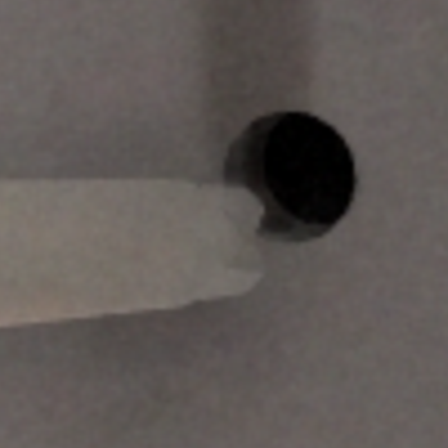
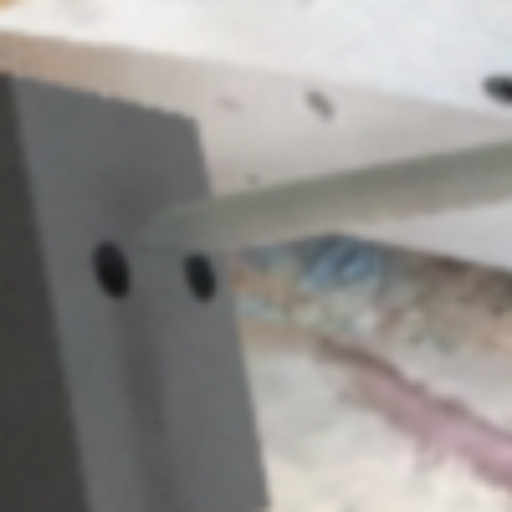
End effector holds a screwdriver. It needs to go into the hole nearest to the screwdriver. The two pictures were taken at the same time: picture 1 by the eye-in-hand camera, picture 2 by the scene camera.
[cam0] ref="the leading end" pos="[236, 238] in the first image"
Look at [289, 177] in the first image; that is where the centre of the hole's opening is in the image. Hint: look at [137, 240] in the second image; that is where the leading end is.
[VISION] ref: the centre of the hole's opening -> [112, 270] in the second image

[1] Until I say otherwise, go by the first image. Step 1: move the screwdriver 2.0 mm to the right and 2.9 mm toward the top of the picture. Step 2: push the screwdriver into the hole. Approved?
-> No. Tilt the screwdriver's tail end 6 degrees to the right and 4 degrees toward the bottom of the picture, pivoting on its leading end. Then make that move, and guide it straight in.
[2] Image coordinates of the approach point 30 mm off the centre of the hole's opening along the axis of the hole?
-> [160, 229]
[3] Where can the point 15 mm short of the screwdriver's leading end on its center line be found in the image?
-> [139, 244]
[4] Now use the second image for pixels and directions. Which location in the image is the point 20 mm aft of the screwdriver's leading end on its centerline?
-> [306, 207]
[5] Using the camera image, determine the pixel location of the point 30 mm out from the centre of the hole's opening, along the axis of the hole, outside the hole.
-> [357, 198]
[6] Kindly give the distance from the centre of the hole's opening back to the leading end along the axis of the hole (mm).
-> 2.6 mm
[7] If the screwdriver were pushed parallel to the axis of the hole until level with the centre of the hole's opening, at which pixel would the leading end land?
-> [118, 246]
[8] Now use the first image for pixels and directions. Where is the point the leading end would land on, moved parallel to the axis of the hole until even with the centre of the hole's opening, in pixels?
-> [247, 234]
